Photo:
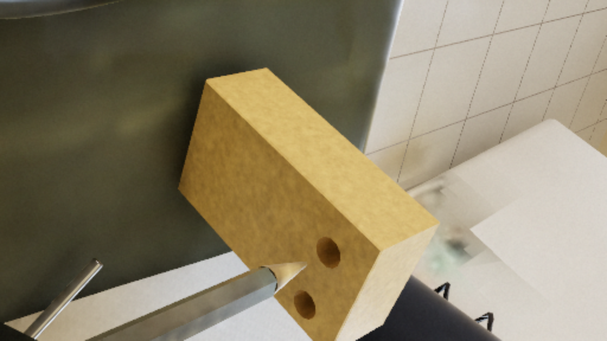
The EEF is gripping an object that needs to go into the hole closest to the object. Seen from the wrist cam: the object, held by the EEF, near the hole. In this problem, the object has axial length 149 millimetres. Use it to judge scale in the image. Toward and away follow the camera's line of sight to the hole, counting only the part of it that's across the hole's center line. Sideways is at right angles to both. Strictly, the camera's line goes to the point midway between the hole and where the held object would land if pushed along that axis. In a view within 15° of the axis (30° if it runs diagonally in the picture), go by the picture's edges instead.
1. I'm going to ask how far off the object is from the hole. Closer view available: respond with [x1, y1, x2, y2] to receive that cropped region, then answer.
[190, 131, 400, 341]
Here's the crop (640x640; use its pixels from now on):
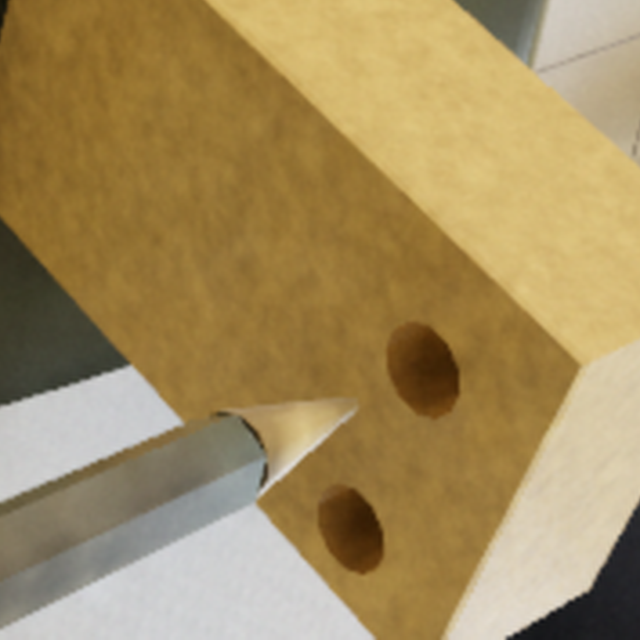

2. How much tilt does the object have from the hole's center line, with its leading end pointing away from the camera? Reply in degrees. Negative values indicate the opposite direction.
15

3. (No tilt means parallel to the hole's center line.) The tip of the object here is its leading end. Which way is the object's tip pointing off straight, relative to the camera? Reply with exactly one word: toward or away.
away

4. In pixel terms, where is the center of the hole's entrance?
(422, 370)

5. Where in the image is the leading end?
(353, 403)

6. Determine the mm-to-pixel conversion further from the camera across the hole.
8.4

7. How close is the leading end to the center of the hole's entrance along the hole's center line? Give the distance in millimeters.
7.4 mm

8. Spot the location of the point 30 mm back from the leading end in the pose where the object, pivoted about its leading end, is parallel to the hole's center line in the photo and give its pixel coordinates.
(30, 549)

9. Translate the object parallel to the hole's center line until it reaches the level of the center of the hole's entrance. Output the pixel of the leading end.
(422, 372)

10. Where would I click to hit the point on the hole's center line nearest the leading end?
(353, 401)
